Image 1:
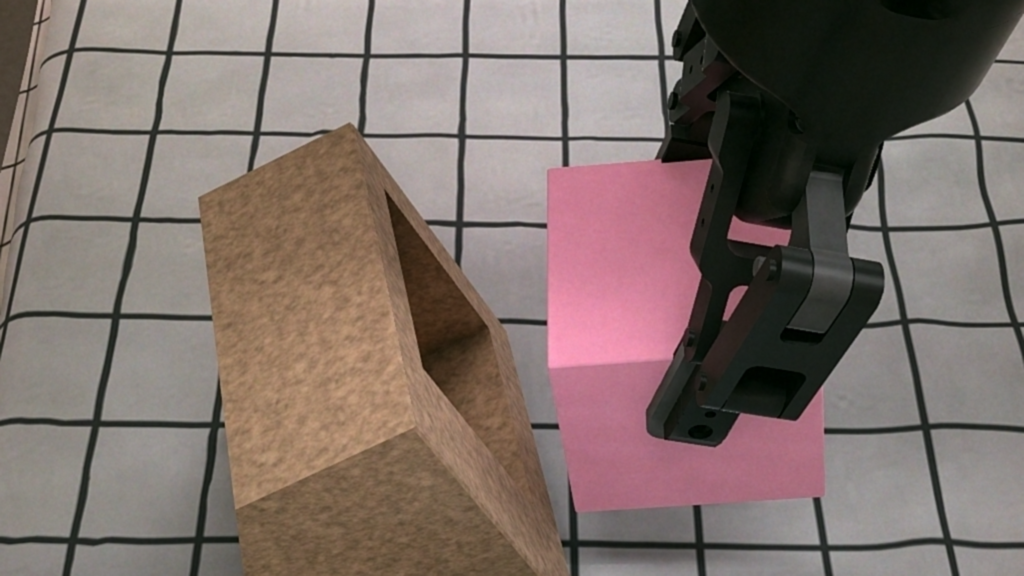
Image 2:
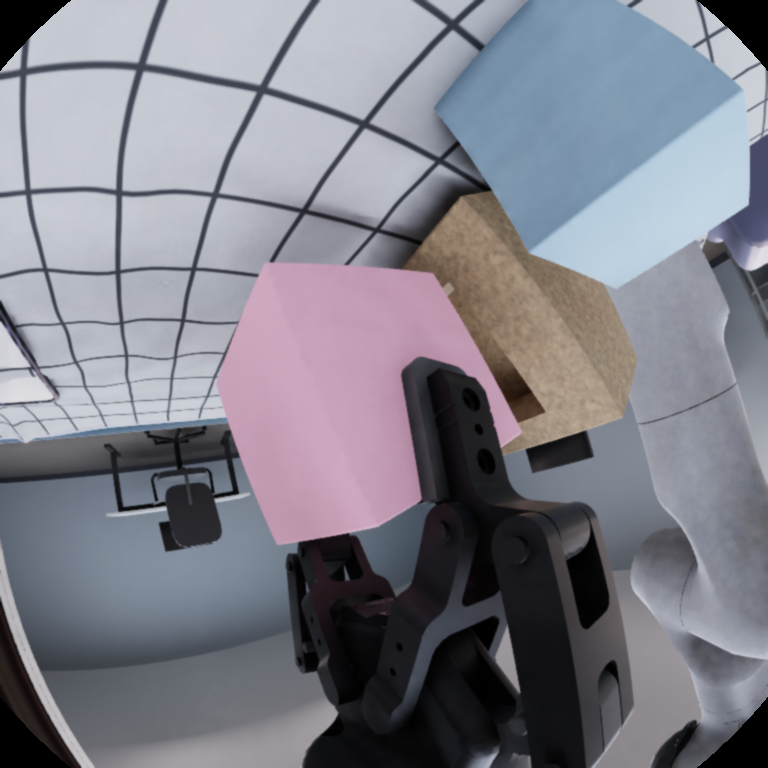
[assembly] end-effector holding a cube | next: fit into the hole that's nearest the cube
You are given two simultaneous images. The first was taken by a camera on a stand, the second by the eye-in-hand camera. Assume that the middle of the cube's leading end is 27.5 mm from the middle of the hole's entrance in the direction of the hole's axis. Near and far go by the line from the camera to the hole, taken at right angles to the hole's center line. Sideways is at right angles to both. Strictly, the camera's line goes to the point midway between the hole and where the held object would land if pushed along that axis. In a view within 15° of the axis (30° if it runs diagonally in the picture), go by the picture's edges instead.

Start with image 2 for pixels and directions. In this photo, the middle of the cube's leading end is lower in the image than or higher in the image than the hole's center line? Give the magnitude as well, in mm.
Higher, 6.3 mm

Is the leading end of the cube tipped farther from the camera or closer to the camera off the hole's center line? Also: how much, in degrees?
Farther, 14 degrees

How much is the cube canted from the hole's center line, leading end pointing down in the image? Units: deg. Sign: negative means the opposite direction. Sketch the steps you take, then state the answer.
Leading end at [418, 389]
50 mm back along its center line: [320, 416]
If it were straight, that would be at [331, 462]
The difference has a component of 39.9 px up in the image
At about 2.92 px/mm, that's 39.9 / 2.92 = 13.7 mm
Its back end leans asin(13.7 / 50) = 16° that way, so its leading end points down in the image
Answer: +16

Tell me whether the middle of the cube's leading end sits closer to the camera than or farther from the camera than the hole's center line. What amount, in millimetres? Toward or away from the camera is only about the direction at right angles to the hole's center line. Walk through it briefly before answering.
Image 2: leading end at [418, 389], hole at [452, 377]
Image 1: leading end at [561, 341], hole at [458, 346]
Let g be the gap along the axis, d the offset away from image 2's camera, and s the offset downward in image 2
s ≈ -6.3 mm
In image 2 it looks 14.0 mm out along the axis: 0.74 g + 0.68 d + 0.02 s = 14.0
In image 1 it looks 11.1 mm across the axis (down is positive): -0.79 d - 0.61 s = 11.1
Solving: g = 27.5 mm, d = -9.2 mm
Answer: Closer, 9.2 mm

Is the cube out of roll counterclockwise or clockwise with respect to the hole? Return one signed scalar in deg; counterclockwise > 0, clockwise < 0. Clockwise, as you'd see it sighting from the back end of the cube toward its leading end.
+2

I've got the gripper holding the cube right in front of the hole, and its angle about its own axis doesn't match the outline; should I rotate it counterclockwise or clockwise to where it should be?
Rotate it 2° clockwise.
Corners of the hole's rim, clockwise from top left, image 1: [383, 187], [488, 327], [533, 504], [422, 368]
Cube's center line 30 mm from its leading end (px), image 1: [667, 334]
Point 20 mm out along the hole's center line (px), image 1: [521, 316]
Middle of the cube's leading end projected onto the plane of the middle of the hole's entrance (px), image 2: [453, 359]
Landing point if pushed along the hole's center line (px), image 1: [474, 381]

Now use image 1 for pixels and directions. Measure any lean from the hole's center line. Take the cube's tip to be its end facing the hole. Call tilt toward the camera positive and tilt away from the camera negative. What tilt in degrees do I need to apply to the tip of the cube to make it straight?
-5°

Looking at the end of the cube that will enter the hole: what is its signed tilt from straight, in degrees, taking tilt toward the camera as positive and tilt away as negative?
5°
